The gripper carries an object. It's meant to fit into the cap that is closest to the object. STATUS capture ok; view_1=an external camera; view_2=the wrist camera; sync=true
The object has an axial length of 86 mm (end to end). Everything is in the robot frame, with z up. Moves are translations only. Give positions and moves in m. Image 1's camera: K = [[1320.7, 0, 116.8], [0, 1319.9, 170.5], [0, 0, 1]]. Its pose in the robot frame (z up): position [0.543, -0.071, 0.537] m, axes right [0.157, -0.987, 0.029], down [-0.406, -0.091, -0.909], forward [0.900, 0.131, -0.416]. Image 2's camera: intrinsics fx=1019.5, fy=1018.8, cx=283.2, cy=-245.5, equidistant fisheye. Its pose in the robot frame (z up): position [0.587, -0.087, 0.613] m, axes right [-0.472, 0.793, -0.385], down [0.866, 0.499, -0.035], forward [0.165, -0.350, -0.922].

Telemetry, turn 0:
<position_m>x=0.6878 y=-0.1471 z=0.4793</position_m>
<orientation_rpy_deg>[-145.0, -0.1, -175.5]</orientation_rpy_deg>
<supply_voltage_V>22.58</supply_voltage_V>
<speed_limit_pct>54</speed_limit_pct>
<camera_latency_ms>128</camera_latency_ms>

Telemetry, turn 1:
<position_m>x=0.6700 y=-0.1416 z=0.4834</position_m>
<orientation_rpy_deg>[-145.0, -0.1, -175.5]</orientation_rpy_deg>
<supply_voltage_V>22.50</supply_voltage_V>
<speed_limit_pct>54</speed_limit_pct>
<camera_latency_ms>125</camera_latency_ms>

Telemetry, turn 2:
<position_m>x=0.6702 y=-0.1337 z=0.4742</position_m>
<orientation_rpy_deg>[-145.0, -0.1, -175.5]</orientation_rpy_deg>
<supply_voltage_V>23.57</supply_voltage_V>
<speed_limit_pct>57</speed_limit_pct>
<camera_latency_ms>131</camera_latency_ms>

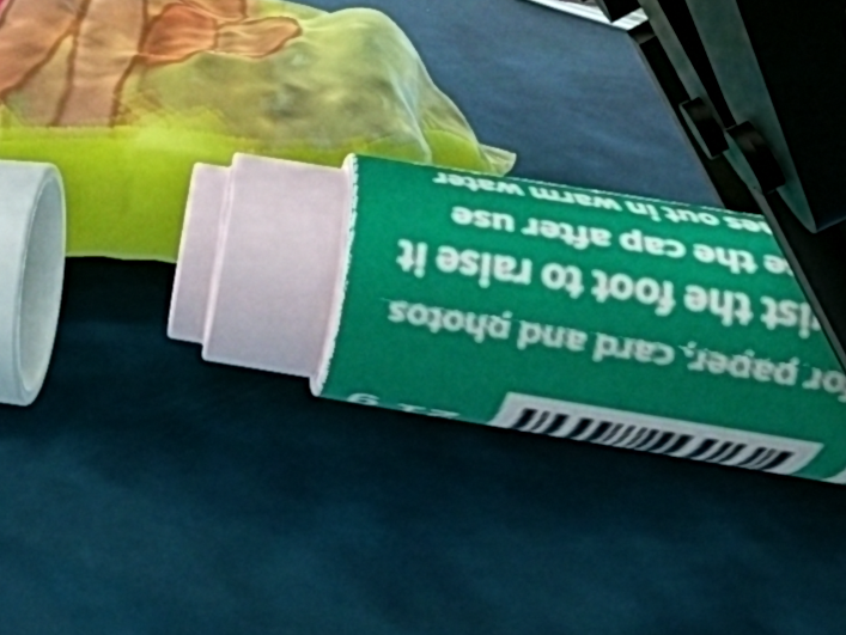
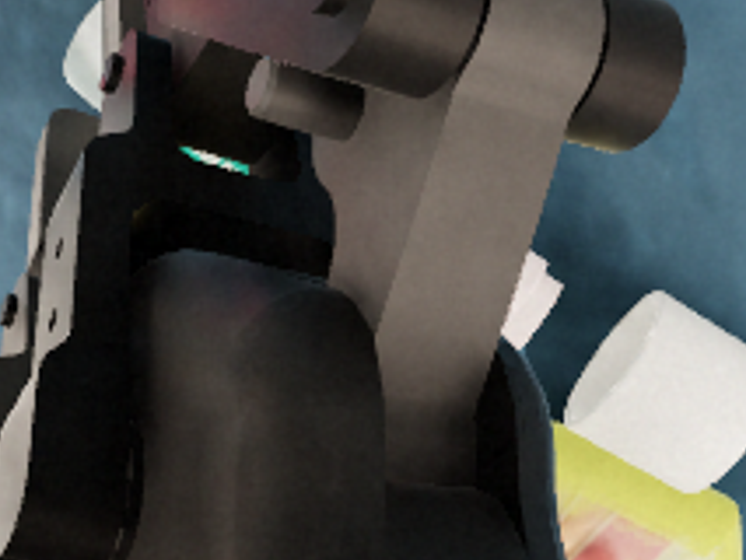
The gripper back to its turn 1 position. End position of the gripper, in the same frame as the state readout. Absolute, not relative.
x=0.6700 y=-0.1416 z=0.4834

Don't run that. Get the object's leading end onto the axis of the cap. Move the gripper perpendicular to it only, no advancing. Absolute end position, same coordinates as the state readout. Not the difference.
x=0.6684 y=-0.1337 z=0.4692

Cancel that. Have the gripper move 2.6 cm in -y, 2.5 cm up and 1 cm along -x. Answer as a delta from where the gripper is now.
x=-0.0100 y=-0.0260 z=0.0250
